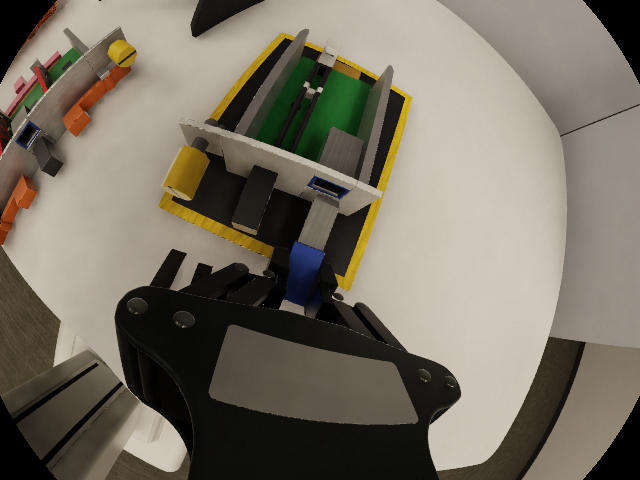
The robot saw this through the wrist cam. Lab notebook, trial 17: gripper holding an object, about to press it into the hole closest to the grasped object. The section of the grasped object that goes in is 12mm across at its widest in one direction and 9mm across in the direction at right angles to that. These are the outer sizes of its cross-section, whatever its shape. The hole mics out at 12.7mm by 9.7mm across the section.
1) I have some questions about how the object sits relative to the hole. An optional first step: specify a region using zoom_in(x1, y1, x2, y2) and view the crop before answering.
zoom_in(270, 140, 400, 270)
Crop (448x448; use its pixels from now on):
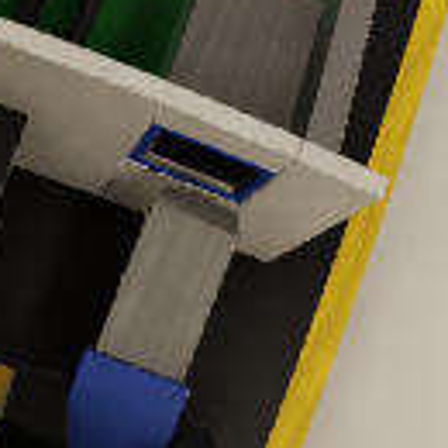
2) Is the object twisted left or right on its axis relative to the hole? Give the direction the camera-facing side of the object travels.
Left
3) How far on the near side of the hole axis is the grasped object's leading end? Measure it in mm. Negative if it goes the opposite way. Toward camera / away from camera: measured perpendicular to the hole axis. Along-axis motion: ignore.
-3
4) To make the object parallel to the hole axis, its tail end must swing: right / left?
Right
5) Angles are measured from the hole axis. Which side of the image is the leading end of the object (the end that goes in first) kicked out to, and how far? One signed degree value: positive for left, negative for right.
-4°
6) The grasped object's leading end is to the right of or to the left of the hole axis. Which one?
Right
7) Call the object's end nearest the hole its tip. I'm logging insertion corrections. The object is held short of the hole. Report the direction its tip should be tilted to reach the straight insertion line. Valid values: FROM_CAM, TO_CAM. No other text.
FROM_CAM
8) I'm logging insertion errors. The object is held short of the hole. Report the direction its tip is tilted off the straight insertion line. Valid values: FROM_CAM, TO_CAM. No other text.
TO_CAM
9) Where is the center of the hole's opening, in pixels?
[198, 166]
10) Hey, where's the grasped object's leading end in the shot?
[200, 202]
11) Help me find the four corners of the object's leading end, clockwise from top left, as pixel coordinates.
[163, 182], [243, 214], [234, 221], [160, 191]
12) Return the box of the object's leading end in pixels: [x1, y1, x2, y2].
[160, 182, 243, 221]
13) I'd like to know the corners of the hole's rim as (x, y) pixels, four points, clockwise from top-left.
[161, 132], [260, 173], [232, 196], [141, 160]
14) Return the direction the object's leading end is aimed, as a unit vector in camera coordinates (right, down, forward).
[0.36, -0.93, -0.01]
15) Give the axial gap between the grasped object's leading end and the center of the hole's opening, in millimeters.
4 mm
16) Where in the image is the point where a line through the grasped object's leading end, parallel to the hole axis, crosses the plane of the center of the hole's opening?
[208, 178]
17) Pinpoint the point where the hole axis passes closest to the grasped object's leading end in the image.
[191, 190]
